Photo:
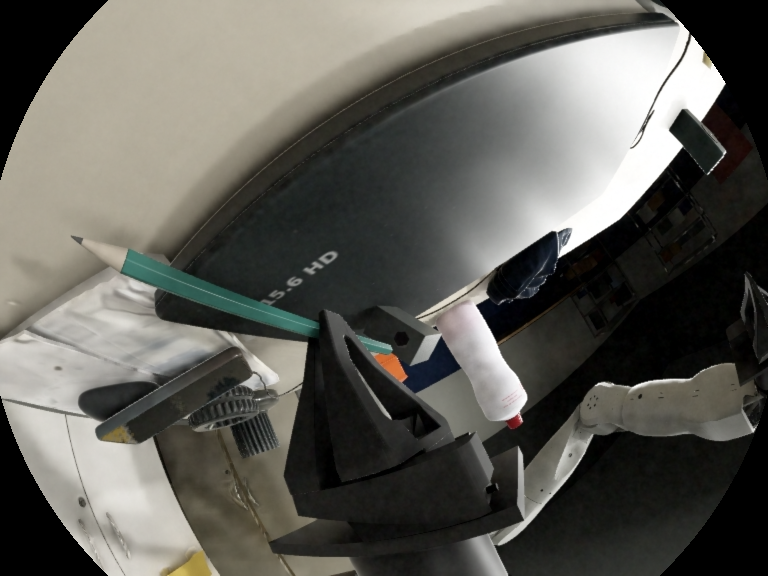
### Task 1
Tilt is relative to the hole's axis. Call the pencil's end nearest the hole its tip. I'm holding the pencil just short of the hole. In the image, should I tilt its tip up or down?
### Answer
Up

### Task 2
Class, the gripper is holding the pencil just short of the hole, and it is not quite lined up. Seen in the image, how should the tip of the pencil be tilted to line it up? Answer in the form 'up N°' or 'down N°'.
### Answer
up 11°

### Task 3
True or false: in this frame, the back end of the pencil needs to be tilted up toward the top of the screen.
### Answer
False

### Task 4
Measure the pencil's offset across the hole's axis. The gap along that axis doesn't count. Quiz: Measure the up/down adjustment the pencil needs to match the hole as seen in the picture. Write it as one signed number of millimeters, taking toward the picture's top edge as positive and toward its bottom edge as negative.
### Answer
+6.3 mm

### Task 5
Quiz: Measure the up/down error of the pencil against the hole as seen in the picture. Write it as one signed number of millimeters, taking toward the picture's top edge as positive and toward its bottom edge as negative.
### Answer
-6.3 mm

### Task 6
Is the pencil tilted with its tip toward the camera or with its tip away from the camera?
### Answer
It's tilted 5° with its tip away from the camera.
